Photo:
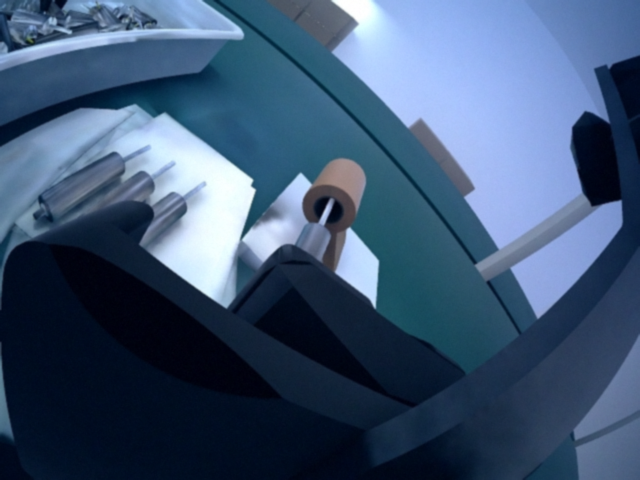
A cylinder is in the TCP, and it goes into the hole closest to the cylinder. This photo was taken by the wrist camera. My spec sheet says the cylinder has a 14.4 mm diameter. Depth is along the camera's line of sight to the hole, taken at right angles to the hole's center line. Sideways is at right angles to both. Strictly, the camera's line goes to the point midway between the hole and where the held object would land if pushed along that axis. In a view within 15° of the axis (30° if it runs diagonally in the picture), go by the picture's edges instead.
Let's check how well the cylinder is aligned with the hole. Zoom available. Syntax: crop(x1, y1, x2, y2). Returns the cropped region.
crop(270, 130, 400, 260)
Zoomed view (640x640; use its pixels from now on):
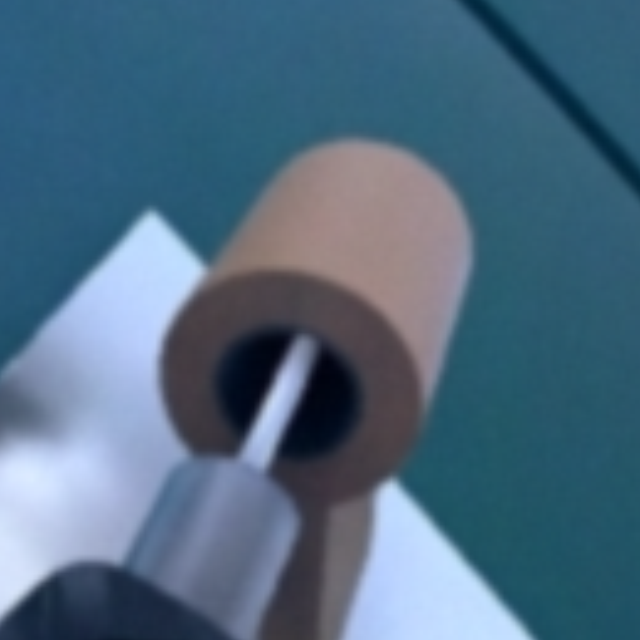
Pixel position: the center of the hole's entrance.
[288, 394]
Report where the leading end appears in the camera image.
[308, 343]
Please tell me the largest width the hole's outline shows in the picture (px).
136 px
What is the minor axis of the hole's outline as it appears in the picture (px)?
115 px
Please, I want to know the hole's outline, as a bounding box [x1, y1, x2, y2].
[222, 333, 354, 452]
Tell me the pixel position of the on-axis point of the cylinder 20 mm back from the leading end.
[253, 461]
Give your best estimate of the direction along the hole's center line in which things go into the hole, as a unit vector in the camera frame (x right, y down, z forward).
[0.26, -0.56, 0.79]
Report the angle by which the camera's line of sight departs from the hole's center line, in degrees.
31 degrees
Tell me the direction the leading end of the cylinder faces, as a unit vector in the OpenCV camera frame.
[0.32, -0.72, 0.61]
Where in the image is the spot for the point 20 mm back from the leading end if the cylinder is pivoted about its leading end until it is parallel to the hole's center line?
[266, 427]
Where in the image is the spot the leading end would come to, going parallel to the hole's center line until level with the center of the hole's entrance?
[309, 340]
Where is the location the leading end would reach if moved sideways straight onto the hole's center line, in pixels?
[286, 397]
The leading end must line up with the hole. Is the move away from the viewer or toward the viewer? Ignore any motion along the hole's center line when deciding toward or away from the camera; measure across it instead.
Away
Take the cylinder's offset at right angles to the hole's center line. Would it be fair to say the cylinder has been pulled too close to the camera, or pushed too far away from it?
pulled
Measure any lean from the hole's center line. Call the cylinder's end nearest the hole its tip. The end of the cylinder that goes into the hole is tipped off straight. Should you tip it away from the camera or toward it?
away
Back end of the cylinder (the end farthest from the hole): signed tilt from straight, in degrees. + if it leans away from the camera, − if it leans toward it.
14°
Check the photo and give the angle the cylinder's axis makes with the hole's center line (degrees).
14 degrees
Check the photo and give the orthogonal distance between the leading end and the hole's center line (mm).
7.9 mm
